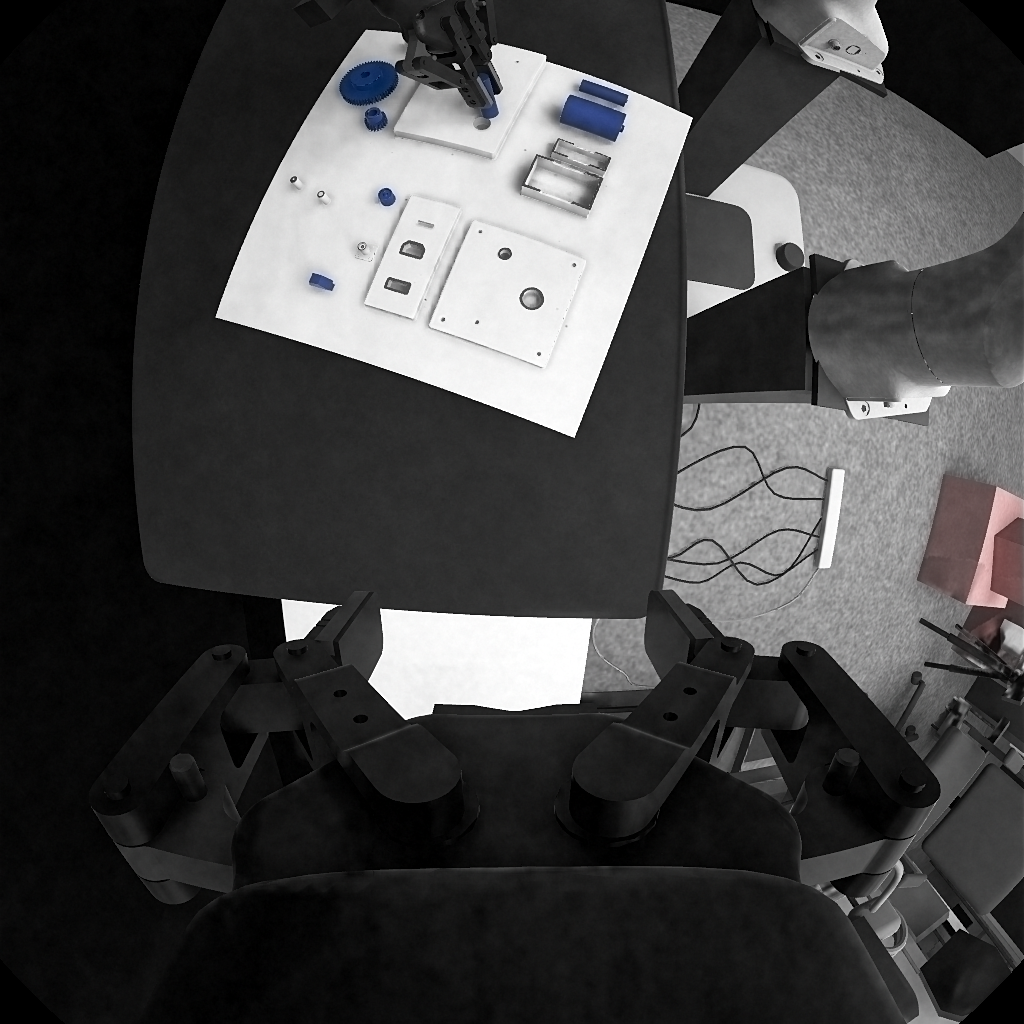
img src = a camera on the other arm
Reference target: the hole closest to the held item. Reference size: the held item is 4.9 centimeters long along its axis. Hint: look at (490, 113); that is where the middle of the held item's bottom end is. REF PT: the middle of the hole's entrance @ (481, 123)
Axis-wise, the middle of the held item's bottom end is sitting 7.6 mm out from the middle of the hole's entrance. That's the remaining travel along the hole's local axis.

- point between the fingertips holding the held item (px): (485, 93)
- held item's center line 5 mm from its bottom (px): (489, 110)
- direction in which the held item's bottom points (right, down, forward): [0.16, 0.00, 0.99]
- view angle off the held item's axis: 50°
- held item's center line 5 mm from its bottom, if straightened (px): (490, 111)
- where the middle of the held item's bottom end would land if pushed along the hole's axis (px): (490, 118)
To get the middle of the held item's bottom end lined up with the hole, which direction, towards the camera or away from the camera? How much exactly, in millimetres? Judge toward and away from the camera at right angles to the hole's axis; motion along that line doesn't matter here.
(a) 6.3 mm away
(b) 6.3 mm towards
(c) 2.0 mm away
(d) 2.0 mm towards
b
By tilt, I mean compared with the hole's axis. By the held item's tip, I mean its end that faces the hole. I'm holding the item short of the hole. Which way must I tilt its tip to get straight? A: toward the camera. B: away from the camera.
B
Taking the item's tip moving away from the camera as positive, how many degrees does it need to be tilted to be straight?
13°
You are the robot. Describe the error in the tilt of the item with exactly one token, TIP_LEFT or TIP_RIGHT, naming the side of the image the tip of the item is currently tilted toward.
TIP_RIGHT
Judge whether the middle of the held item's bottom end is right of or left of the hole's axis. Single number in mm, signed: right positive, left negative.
+8.6
